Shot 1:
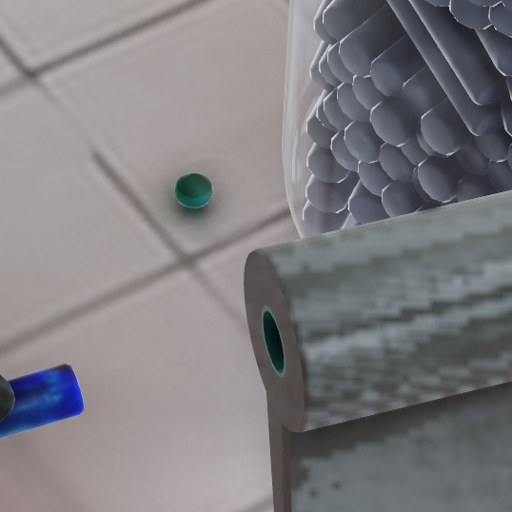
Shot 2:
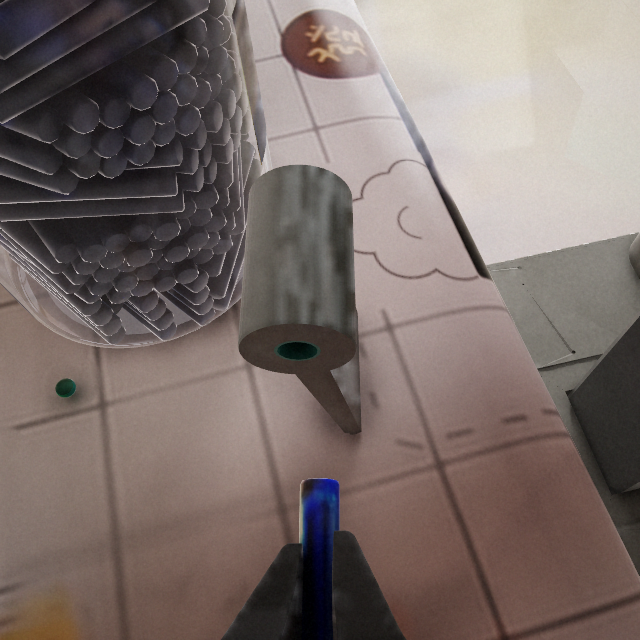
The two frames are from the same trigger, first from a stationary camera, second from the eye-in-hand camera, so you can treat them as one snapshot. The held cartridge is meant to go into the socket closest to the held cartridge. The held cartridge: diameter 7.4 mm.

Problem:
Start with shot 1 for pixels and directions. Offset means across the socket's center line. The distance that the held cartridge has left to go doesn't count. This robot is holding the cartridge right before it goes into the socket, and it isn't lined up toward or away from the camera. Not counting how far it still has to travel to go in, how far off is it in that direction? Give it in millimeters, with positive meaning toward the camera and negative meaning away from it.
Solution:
+9 mm
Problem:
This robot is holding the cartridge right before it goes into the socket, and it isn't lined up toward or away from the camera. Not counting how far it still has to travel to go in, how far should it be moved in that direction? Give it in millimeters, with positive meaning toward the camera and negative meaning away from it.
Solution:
-9 mm
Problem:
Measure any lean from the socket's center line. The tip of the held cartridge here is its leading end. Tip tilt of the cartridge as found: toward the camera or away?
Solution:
As found, the tip is tilted 5° toward the camera.
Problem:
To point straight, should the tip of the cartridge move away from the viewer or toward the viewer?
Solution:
away
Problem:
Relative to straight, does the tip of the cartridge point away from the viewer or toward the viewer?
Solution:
toward
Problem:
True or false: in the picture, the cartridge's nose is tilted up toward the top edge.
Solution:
True
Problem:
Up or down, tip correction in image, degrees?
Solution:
Down 3°
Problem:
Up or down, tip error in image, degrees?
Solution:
Up 3°
